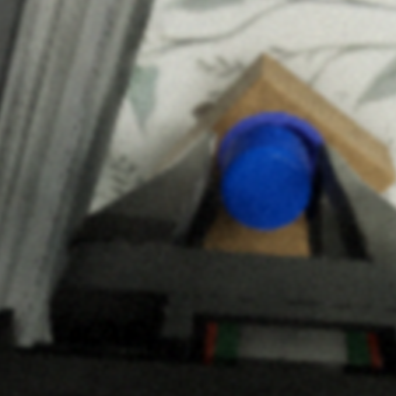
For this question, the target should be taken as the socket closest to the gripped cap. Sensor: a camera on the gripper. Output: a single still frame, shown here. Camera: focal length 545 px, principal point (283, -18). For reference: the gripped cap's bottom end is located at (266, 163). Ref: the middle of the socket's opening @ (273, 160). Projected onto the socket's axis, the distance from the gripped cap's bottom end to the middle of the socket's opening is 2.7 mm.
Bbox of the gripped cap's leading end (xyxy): [223, 124, 308, 202]
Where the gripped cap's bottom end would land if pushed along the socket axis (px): (266, 159)
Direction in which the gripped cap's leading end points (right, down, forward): [-0.02, -0.20, 0.98]
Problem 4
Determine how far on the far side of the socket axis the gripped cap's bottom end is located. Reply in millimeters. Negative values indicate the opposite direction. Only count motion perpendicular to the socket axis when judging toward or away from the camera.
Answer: -0.5
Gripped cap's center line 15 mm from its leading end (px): (265, 188)
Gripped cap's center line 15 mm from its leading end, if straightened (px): (264, 192)
